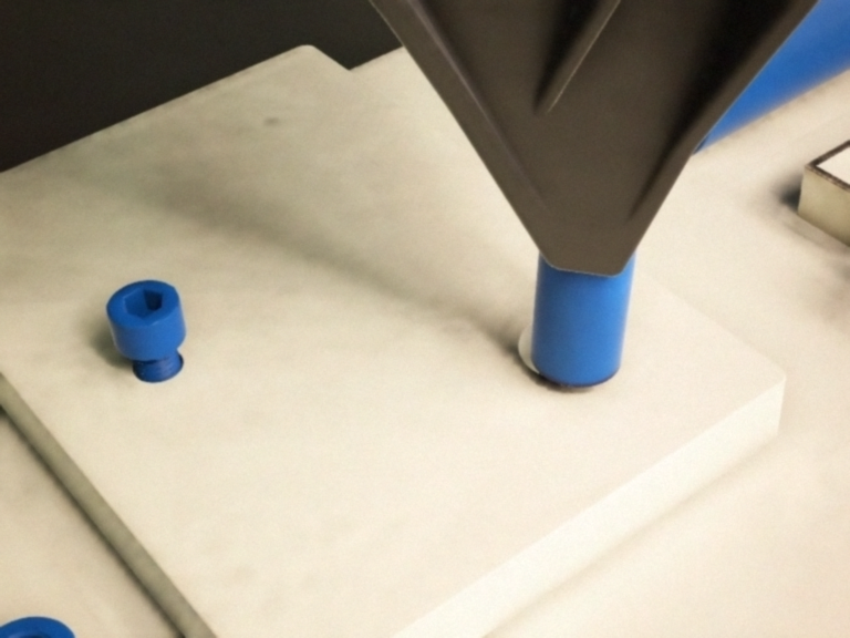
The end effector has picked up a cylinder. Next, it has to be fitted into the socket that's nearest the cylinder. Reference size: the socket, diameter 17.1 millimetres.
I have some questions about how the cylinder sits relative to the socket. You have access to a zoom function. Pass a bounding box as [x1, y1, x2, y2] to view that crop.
[390, 190, 660, 460]
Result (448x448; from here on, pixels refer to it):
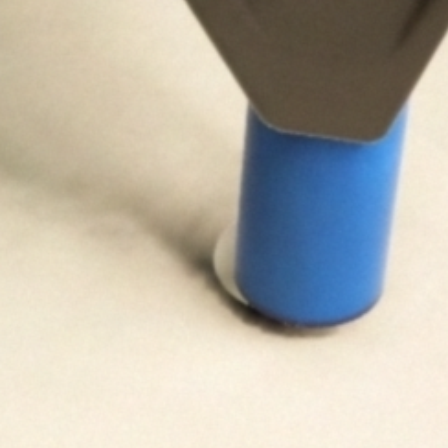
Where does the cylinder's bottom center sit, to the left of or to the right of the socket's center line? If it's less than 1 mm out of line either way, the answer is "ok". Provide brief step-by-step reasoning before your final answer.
Bottom at [308, 278], socket at [295, 258]
Gap along the axis ≈ 2.4 mm
Pushed straight in, it lands at [308, 295]
Its miss has a component of 13.5 px to the right
Scale that way ≈ 9.45 px/mm
Offset = 13.5 / 9.45 = 1.4 mm
So: right
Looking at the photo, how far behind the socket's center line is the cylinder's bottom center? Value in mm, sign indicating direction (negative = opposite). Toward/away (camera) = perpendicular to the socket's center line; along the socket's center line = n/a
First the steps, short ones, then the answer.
Bottom at [308, 278], socket at [295, 258]
Gap along the axis ≈ 2.4 mm
Pushed straight in, it lands at [308, 295]
Its miss has a component of 36.9 px toward the viewer
Scale that way ≈ 6.42 px/mm
Offset = 36.9 / 6.42 = 5.7 mm
So: -5.7
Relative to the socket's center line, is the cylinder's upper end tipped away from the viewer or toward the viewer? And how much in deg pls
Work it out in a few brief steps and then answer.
If it were straight, the cylinder would be seen about 47° from end-on
It's seen about 48° from end-on
Its upper end leans 48 - 47 = 1° away from the viewer, so its bottom points toward the viewer
So: away, 1°
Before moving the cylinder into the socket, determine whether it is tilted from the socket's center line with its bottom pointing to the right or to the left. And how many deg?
left, 4°
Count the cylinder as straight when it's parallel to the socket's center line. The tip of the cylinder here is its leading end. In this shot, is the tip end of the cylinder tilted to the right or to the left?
It's tilted to the left.
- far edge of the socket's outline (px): [296, 205]
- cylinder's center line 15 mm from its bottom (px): [320, 168]
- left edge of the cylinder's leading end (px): [232, 273]
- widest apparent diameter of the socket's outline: 161 px
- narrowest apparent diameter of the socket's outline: 108 px
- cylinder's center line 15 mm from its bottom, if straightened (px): [310, 169]
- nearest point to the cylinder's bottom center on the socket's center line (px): [295, 241]
